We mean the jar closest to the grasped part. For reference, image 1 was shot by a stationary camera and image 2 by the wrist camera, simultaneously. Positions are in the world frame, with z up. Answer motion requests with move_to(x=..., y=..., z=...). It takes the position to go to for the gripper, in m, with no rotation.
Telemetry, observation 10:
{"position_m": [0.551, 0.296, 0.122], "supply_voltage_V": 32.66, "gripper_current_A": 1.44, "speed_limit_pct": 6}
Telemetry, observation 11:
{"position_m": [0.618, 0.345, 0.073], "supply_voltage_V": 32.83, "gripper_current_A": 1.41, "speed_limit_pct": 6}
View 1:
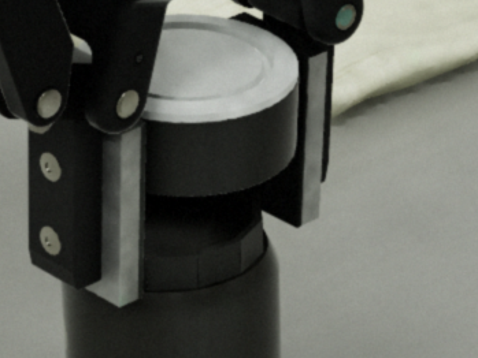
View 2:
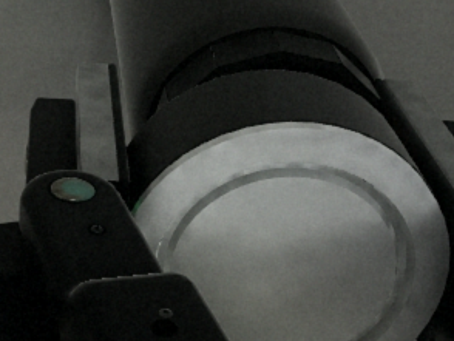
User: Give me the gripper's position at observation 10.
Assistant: [0.551, 0.296, 0.122]

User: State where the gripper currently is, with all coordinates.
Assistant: [0.618, 0.345, 0.073]

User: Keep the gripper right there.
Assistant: move_to(x=0.618, y=0.345, z=0.073)
